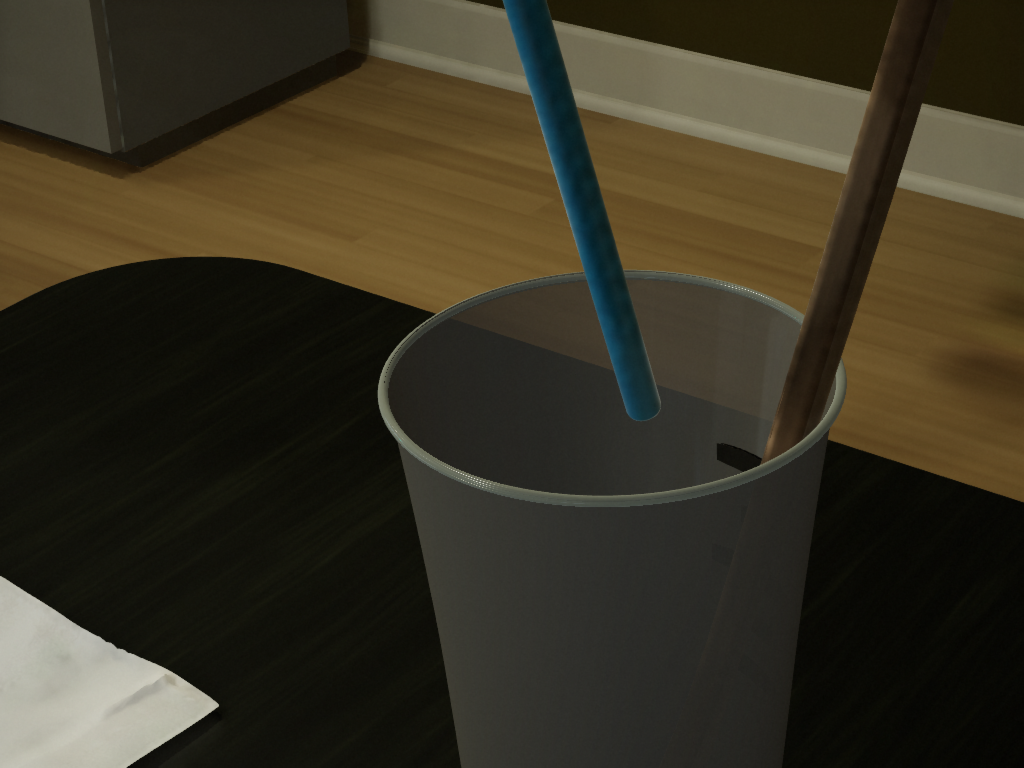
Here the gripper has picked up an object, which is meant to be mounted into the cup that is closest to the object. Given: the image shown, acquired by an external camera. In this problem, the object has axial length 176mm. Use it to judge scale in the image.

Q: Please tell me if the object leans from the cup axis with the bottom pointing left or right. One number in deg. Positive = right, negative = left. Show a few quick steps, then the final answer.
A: Bottom at [644, 410]
50 mm back along its center line: [589, 223]
If it were straight, that would be at [640, 180]
The difference has a component of 51.7 px left
At about 5.38 px/mm, that's 51.7 / 5.38 = 9.6 mm
Its upper end leans asin(9.6 / 50) = 11° that way, so its bottom points right
So: +11
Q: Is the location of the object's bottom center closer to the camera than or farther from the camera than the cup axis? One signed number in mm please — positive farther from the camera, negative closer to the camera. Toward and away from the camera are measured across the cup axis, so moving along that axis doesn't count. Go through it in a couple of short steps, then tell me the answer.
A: Bottom at [644, 410], cup at [610, 373]
Gap along the axis ≈ 4.3 mm
Pushed straight in, it lands at [645, 429]
Its miss has a component of 56.4 px closer to the camera
Scale that way ≈ 2.43 px/mm
Offset = 56.4 / 2.43 = 23.2 mm
So: -23.2
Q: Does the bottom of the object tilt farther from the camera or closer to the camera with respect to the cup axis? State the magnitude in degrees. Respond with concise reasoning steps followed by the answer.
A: If it were straight, the object would be seen about 60° from end-on
It's seen about 46° from end-on
Its upper end leans 60 - 46 = 14° closer to the camera, so its bottom points farther from the camera
So: farther, 14°
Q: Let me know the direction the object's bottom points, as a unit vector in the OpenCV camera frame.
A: [0.24, 0.70, 0.67]
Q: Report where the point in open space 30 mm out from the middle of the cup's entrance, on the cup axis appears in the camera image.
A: [607, 244]
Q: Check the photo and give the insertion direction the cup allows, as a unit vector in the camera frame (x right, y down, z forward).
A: [0.04, 0.87, 0.49]
